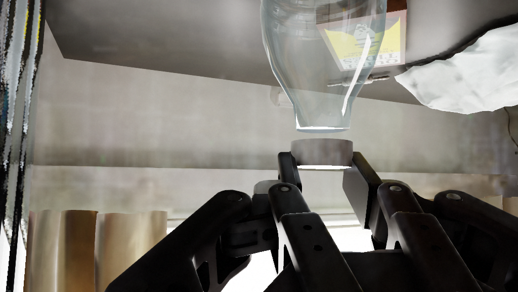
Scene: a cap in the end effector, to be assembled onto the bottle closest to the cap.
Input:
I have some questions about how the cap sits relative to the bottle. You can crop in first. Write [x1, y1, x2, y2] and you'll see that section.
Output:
[260, 110, 360, 210]
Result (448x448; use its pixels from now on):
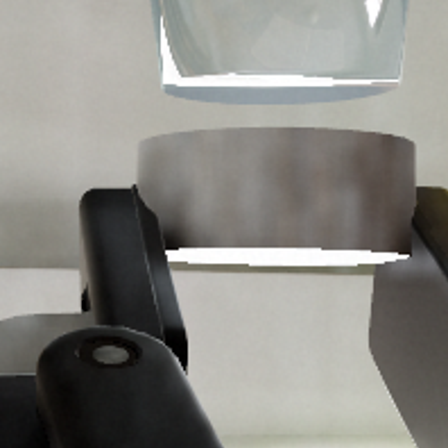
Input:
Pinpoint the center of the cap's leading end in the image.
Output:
(273, 146)
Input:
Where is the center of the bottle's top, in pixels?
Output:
(279, 87)
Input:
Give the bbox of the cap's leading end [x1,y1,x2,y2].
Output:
[137, 127, 415, 162]
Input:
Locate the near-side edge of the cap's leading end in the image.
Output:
(273, 126)
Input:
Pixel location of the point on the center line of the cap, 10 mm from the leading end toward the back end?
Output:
(273, 238)
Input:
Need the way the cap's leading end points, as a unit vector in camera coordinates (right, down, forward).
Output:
[0.02, -0.99, 0.12]
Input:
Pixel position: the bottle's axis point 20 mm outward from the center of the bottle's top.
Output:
(282, 276)
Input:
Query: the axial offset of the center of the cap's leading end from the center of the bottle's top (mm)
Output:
5.8
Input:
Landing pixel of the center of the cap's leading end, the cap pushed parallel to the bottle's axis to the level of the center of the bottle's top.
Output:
(273, 93)
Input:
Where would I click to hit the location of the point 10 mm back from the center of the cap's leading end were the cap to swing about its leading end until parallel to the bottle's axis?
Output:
(275, 238)
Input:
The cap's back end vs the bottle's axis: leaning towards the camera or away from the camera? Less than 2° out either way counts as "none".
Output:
none
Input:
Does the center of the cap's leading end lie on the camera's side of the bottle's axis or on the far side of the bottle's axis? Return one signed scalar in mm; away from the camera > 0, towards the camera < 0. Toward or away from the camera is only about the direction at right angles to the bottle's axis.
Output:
3.9
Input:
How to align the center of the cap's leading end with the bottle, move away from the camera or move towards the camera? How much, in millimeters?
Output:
3.9 mm towards
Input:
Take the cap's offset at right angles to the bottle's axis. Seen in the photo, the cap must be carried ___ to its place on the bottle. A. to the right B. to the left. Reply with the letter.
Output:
A
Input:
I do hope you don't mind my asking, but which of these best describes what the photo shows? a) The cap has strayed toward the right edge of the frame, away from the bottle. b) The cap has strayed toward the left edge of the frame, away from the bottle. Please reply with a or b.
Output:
b
